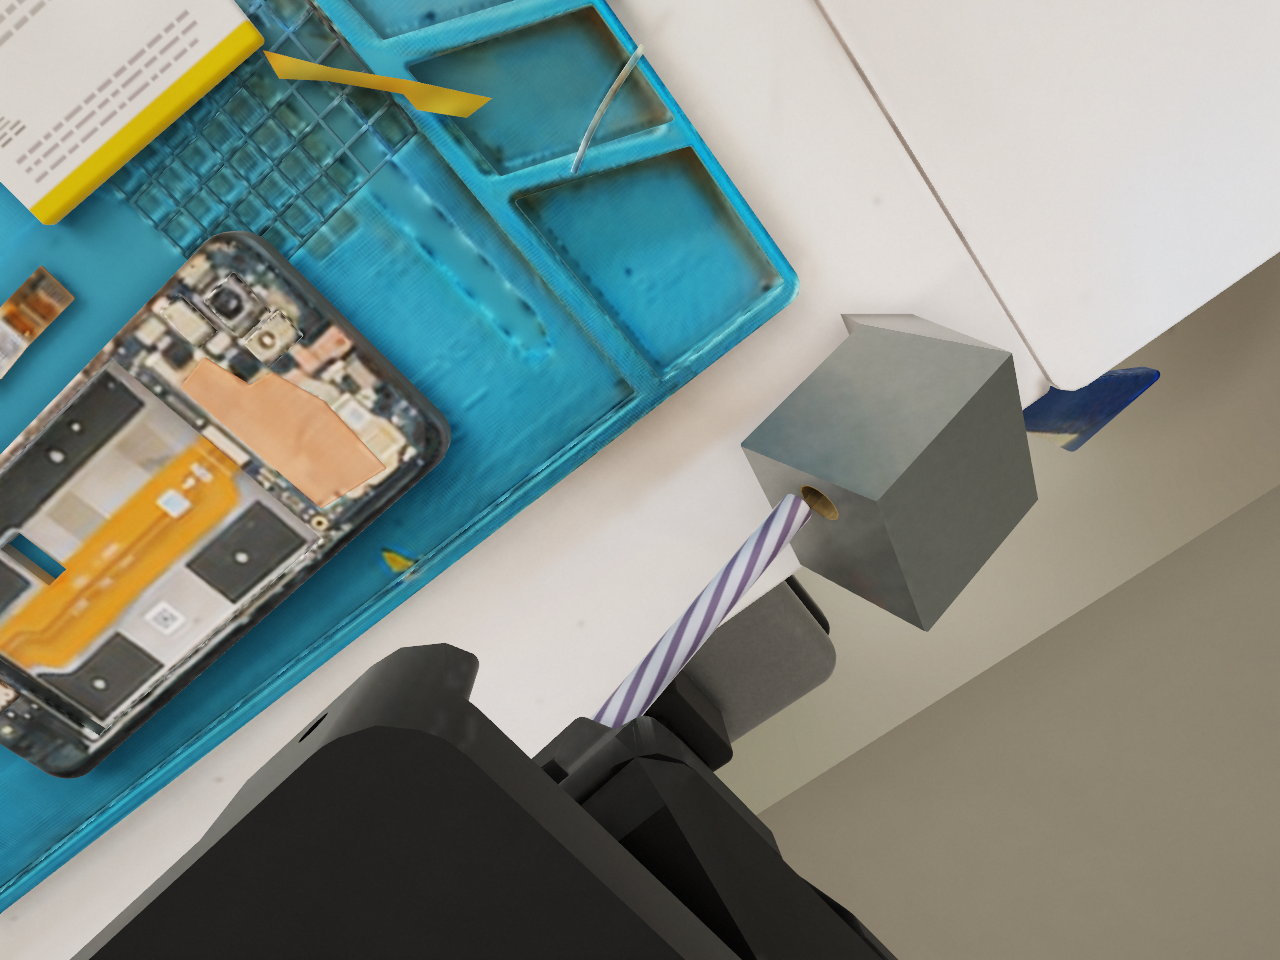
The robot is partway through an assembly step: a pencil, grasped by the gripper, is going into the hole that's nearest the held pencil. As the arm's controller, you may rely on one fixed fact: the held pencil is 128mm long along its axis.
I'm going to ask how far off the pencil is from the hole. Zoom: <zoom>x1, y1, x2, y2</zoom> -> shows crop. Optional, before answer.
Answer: <zoom>690, 430, 850, 590</zoom>
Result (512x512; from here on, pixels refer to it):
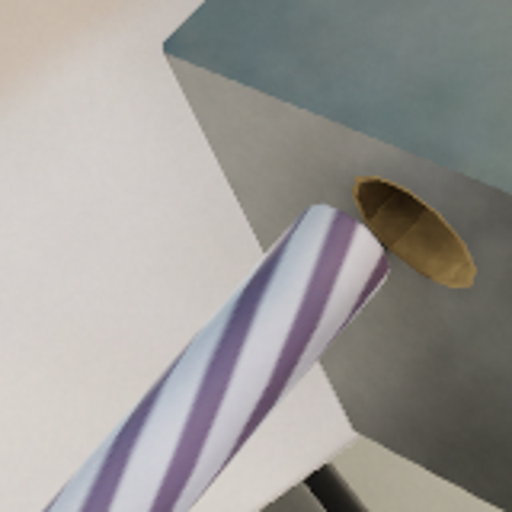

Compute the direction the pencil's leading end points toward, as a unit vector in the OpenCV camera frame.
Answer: [0.66, -0.68, 0.31]

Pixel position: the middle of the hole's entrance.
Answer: (413, 232)

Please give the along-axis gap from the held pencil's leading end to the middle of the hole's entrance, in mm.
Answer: 2 mm

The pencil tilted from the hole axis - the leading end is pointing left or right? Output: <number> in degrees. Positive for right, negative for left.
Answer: -2

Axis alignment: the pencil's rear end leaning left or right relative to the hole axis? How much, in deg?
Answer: right, 2 deg

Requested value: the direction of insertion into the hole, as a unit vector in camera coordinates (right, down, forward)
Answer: [0.70, -0.67, 0.25]

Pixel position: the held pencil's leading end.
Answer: (349, 239)

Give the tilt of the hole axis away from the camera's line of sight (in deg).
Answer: 67 deg

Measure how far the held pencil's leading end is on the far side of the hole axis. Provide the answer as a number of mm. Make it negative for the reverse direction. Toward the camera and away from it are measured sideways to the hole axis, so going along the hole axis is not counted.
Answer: 3

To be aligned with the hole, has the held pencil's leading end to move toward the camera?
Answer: yes
